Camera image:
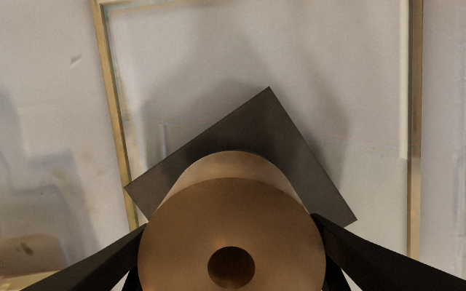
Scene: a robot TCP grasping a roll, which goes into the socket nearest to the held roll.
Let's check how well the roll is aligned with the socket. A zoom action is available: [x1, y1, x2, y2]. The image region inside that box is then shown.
[110, 71, 330, 291]
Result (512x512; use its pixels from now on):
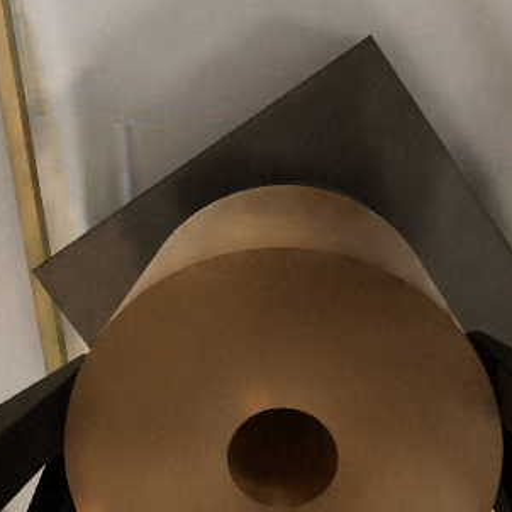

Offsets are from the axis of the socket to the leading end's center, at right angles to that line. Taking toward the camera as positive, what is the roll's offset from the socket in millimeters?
3.8 mm

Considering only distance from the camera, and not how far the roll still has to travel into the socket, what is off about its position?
It is too close to the camera

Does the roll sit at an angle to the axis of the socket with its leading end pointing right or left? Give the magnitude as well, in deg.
Left, 4 degrees

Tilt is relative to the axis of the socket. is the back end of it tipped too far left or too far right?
right
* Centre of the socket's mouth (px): [290, 308]
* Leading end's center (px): [285, 330]
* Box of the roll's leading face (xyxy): [136, 184, 435, 466]
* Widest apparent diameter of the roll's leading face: 299 px
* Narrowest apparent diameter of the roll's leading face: 280 px
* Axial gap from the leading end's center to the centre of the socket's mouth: 22.6 mm
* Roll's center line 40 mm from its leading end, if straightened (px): [265, 430]
